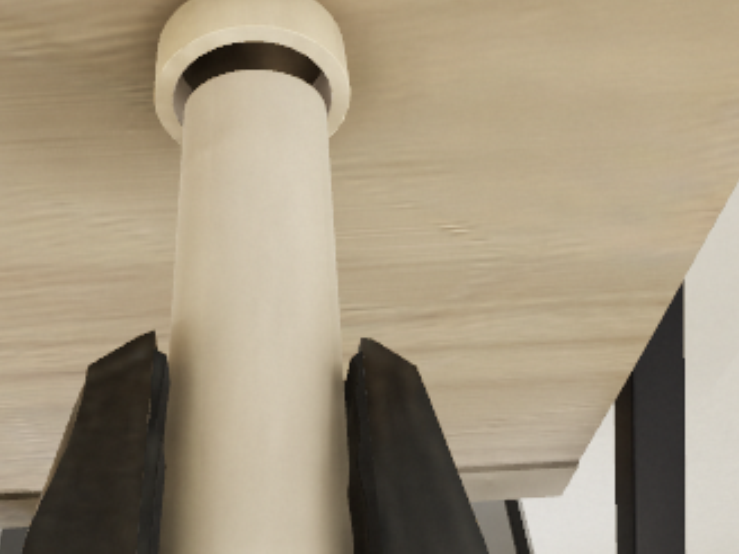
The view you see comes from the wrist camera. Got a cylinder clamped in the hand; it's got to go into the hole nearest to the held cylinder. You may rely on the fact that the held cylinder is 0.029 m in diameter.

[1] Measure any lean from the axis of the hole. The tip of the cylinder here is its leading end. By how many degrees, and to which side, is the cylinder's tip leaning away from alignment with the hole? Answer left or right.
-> 1.6 degrees, right

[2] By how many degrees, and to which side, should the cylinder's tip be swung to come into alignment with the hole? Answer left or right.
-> 1.6 degrees, left

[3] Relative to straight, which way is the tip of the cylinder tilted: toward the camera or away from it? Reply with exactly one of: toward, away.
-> toward

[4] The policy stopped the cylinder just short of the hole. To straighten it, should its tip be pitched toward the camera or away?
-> Its tip should be pitched away from the camera.

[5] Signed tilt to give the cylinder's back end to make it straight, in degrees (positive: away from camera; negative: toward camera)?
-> -7.5°
